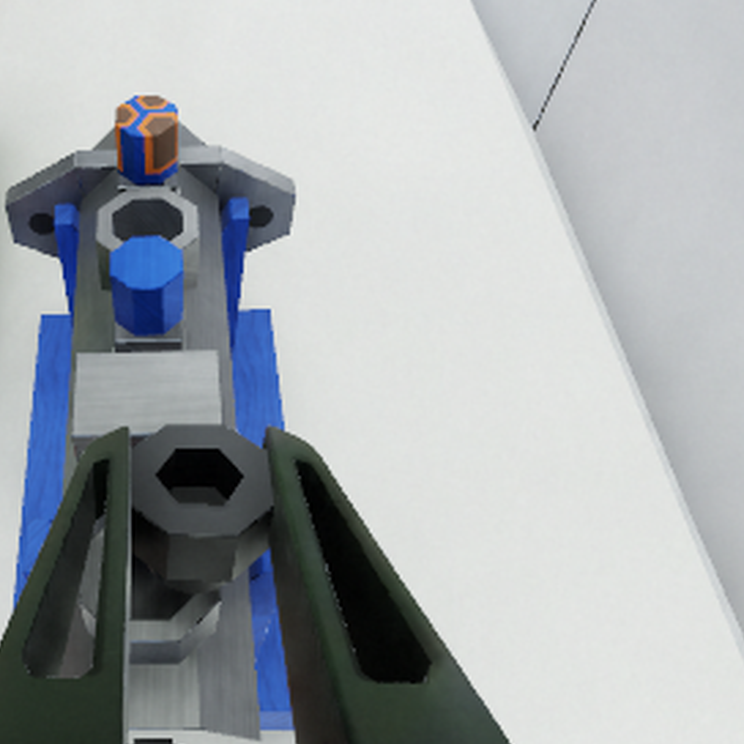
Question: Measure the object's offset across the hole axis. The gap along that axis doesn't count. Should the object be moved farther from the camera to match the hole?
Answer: No
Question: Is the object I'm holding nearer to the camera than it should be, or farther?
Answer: It's farther than it should be.
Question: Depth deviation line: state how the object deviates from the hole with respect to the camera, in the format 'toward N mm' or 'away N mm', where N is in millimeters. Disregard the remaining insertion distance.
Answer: away 1.5 mm
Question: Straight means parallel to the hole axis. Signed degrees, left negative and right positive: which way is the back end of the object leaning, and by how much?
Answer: +2°
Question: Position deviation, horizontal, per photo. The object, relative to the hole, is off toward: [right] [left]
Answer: Right
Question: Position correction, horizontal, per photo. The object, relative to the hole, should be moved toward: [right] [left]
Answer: Left
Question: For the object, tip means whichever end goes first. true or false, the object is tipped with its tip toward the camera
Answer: true
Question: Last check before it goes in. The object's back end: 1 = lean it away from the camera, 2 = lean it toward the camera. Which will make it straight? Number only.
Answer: 2
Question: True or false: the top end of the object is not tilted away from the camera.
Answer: False
